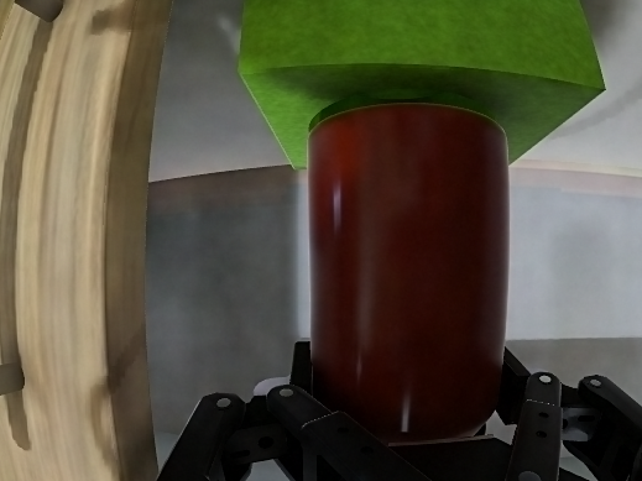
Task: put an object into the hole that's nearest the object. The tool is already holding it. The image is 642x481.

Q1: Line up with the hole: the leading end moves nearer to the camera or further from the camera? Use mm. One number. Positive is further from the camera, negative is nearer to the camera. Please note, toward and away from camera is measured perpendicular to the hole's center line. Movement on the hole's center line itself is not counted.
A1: 15.2
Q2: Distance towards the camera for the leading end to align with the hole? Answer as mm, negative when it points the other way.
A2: -15.2
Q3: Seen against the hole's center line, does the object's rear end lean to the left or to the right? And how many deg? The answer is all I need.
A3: Left, 1.0°
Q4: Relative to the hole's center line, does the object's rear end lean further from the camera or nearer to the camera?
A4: Further
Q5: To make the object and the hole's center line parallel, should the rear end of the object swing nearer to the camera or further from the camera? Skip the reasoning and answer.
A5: Nearer
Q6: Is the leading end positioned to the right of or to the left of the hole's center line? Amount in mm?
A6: Right, 1.3 mm
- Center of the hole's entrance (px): [403, 132]
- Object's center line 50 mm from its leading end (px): [409, 267]
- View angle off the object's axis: 74.8°
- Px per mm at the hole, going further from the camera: 0.9
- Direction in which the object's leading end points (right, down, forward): [-0.01, -0.99, -0.15]
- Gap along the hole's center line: 5.6 mm
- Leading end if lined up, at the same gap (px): [404, 144]
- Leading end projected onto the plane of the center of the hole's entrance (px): [405, 117]
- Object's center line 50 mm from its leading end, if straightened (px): [411, 268]
